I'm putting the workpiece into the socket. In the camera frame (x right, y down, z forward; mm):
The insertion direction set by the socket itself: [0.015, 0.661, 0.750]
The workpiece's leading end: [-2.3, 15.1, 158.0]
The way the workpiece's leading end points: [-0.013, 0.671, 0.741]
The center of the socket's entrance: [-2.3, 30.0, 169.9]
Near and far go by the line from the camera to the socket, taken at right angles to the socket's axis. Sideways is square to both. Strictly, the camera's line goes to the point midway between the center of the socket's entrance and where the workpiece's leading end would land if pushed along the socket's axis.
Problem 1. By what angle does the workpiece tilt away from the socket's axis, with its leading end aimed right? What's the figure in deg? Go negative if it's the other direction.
-1.7

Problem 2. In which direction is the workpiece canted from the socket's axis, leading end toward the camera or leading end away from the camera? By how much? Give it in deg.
0.7° toward

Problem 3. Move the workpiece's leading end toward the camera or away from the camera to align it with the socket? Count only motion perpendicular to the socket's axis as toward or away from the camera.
toward

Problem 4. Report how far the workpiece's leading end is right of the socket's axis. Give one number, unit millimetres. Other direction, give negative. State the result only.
0.4
